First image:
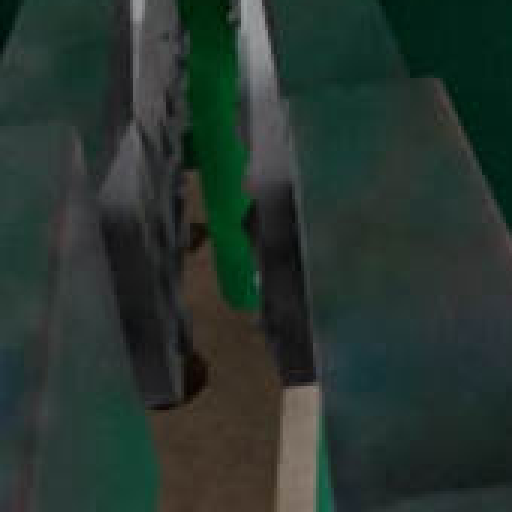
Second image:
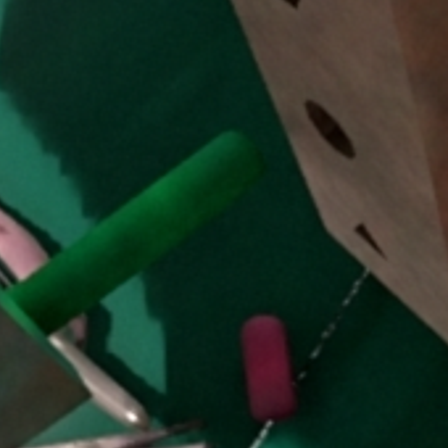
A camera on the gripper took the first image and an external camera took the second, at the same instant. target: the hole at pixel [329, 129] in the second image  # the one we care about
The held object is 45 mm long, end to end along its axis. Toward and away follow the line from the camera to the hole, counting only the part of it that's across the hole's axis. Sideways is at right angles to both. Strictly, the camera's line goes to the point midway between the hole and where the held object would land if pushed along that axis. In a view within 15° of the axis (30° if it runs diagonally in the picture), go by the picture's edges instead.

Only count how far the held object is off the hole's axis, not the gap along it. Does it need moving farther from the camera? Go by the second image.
No.

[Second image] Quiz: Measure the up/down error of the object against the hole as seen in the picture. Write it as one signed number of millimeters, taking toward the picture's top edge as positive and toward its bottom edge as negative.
+3.0 mm
